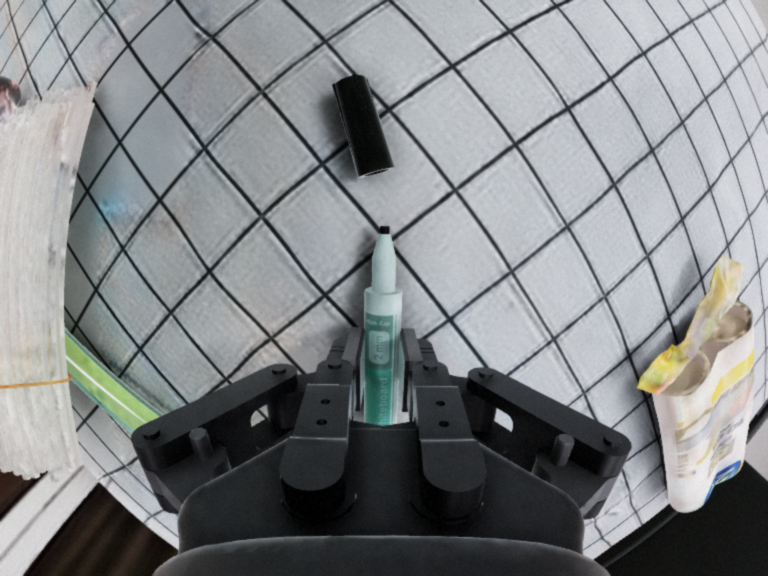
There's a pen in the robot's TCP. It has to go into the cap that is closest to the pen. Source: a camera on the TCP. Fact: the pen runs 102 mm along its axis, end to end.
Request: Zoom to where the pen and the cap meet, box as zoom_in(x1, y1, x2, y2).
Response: zoom_in(310, 140, 460, 290)
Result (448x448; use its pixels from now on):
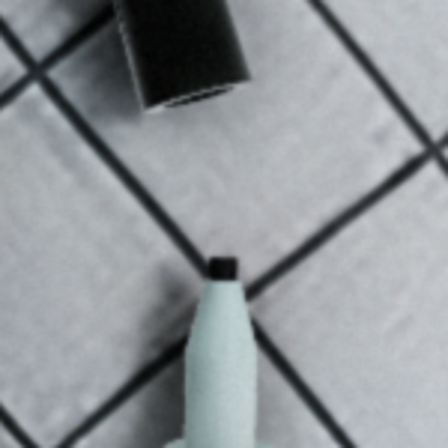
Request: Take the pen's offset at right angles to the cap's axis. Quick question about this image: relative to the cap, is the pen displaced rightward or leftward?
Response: It's displaced leftward.
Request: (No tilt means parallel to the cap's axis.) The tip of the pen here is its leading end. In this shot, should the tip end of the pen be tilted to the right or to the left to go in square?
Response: It should be tilted to the left.
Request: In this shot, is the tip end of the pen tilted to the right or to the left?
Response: It's tilted to the right.
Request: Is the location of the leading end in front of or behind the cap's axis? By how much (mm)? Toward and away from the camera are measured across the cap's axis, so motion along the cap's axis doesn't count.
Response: Unclear from this view: probably between 13.0 mm in front and 6.0 mm behind. I'd look again from closer, or from another side.
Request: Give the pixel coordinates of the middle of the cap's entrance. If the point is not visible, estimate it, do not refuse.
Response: x=198, y=97
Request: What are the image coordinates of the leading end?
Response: x=223, y=257
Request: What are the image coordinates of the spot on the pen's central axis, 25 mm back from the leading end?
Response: x=219, y=433
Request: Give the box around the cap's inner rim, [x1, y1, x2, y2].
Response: [162, 87, 234, 108]
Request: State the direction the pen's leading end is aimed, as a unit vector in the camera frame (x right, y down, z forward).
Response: [0.02, -0.97, -0.23]
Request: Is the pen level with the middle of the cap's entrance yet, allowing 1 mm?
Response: no
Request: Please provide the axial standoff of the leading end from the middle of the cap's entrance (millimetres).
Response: 22.3 mm
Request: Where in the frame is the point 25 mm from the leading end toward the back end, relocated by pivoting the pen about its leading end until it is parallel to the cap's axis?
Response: x=270, y=426
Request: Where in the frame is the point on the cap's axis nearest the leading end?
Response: x=242, y=252
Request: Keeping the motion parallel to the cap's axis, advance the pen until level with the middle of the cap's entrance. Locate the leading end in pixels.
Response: x=179, y=103
